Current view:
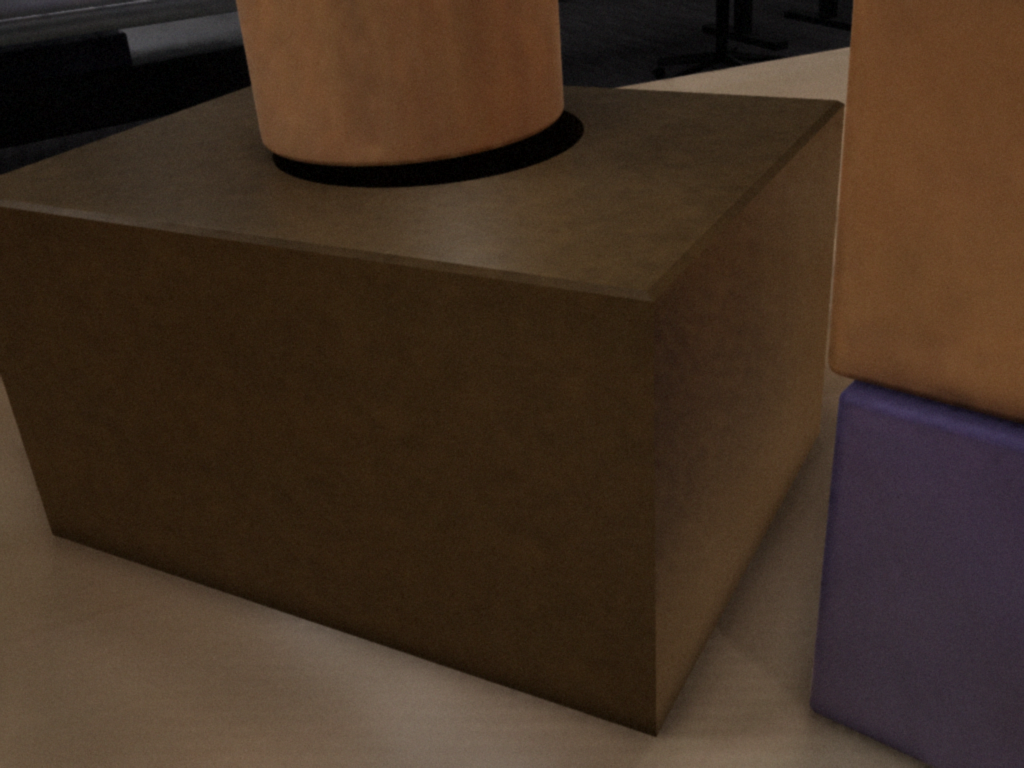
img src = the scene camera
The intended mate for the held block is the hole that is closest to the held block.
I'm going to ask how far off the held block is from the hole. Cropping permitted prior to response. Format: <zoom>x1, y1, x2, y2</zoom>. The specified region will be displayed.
<zoom>130, 0, 760, 630</zoom>
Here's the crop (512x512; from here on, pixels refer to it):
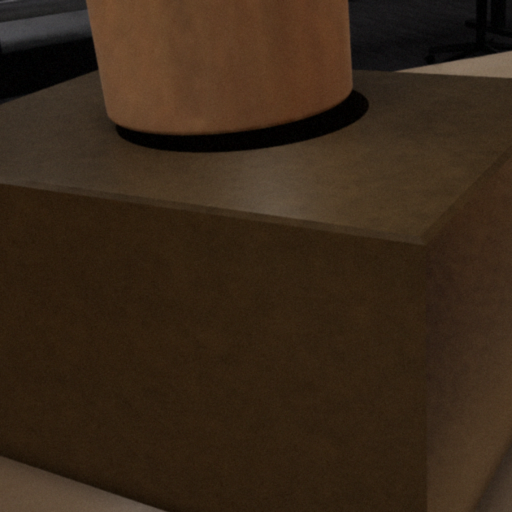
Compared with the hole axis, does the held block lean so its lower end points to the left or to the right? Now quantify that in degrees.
right, 0.7°
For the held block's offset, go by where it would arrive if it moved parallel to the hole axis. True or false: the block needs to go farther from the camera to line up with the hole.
False
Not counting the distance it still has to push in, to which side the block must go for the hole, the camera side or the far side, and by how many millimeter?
To the camera side, 2.0 mm.
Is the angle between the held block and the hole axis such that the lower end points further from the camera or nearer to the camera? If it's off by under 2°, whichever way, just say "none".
none
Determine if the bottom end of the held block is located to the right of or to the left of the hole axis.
left
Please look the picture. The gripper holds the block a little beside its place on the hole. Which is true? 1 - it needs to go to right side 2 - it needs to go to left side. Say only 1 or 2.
1
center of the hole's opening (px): (243, 112)
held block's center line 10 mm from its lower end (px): (223, 33)
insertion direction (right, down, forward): [0.07, 0.88, 0.47]
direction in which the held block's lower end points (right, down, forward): [0.08, 0.88, 0.47]
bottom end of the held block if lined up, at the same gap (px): (242, 101)
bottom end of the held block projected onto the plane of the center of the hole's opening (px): (232, 109)
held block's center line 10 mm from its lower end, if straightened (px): (223, 33)
